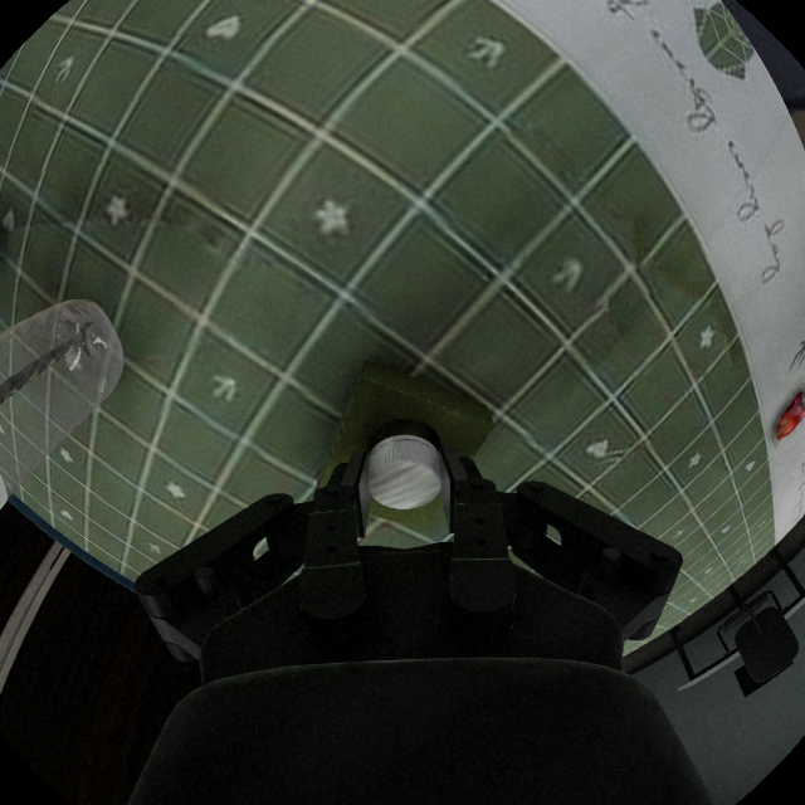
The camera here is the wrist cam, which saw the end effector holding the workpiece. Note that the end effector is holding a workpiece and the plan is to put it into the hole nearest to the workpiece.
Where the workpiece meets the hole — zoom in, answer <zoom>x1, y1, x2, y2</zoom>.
<zoom>330, 370, 460, 500</zoom>
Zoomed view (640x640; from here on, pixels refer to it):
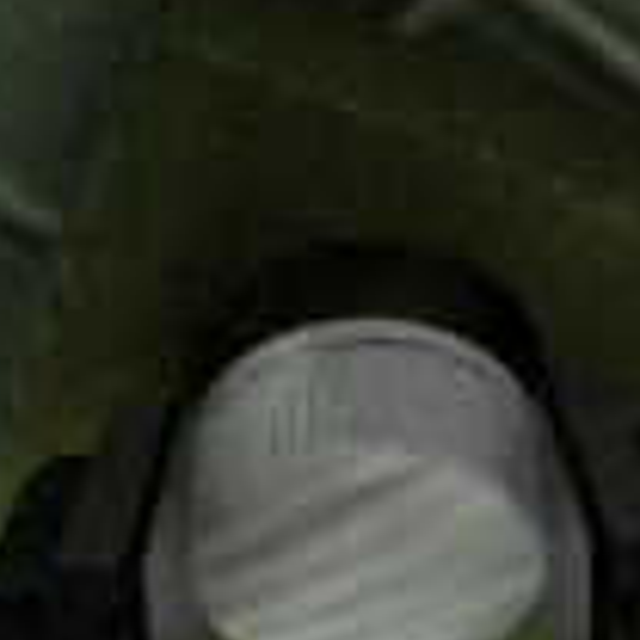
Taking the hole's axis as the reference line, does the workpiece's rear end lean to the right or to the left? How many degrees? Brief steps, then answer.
Leading end at (364, 446)
10 mm back along its center line: (368, 526)
If it were straight, that would be at (368, 519)
The difference has a component of 1.2 px to the left
At about 11.45 px/mm, that's 1.2 / 11.45 = 0.1 mm
Its rear end leans asin(0.1 / 10) = 1° that way, so its leading end points to the right
So: left, 1°
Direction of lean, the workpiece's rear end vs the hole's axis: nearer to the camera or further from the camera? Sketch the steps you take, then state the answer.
Leading end at (364, 446)
10 mm back along its center line: (368, 526)
If it were straight, that would be at (368, 519)
The difference has a component of 7.3 px further from the camera
At about 8.39 px/mm, that's 7.3 / 8.39 = 0.9 mm
Its rear end leans asin(0.9 / 10) = 5° that way, so its leading end points nearer to the camera
So: further
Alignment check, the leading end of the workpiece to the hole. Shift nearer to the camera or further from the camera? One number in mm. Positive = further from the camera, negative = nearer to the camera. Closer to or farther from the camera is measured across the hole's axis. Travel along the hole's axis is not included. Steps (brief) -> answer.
Leading end at (364, 446), hole at (363, 393)
Gap along the axis ≈ 8.2 mm
Pushed straight in, it lands at (361, 391)
Its miss has a component of 1.3 px nearer to the camera
Scale that way ≈ 8.22 px/mm
Offset = 1.3 / 8.22 = 0.2 mm
So: 0.2
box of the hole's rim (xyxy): [179, 239, 547, 528]
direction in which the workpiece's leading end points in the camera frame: [-0.03, -0.58, 0.81]
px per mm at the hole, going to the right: 10.5
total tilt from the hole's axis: 5°
